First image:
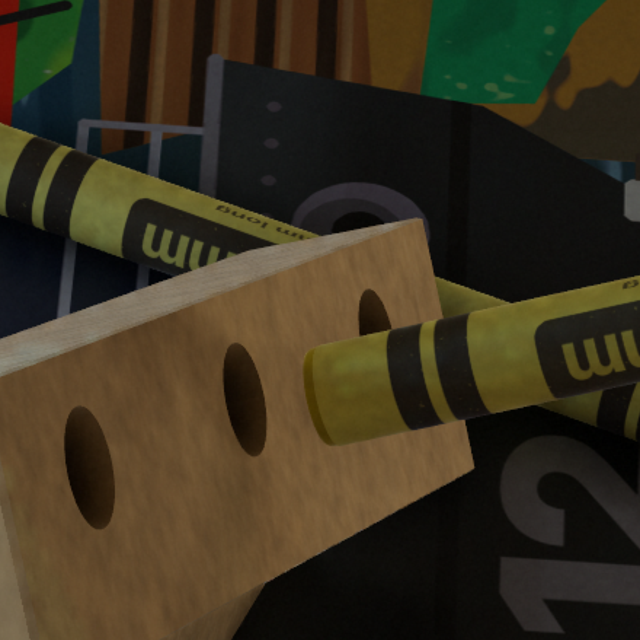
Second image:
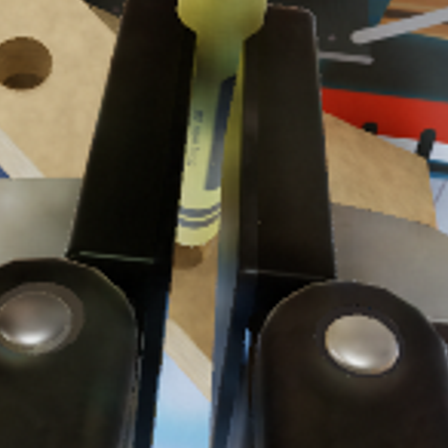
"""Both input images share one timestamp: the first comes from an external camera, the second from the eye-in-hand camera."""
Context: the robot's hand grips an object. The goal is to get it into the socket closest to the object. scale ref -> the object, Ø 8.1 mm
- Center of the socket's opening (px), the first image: (245, 399)
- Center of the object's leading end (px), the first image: (317, 398)
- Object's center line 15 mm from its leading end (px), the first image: (498, 359)
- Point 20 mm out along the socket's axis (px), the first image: (481, 355)
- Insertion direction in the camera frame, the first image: [-0.94, 0.17, 0.28]
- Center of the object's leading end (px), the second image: (191, 219)
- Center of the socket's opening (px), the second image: (181, 237)
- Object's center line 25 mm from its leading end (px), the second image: (202, 141)
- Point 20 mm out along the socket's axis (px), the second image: (198, 186)
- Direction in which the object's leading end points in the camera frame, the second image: [-0.13, 0.53, 0.84]
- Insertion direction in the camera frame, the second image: [-0.19, 0.50, 0.84]
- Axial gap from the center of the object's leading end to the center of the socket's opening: 0.6 cm
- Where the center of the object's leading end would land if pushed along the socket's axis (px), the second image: (186, 233)
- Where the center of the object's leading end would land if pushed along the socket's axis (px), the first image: (247, 411)
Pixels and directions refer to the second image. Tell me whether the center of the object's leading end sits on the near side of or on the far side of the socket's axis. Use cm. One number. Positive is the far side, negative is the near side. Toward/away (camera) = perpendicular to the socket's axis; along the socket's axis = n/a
0.1
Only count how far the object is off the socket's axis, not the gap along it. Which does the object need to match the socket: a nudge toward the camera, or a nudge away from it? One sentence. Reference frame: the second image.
It needs a nudge toward the camera.
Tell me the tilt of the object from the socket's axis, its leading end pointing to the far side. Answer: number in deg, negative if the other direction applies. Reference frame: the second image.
-0.7
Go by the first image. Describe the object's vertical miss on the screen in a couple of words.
Too far down
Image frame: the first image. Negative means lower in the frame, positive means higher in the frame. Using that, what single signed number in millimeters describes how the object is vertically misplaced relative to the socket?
-1 mm
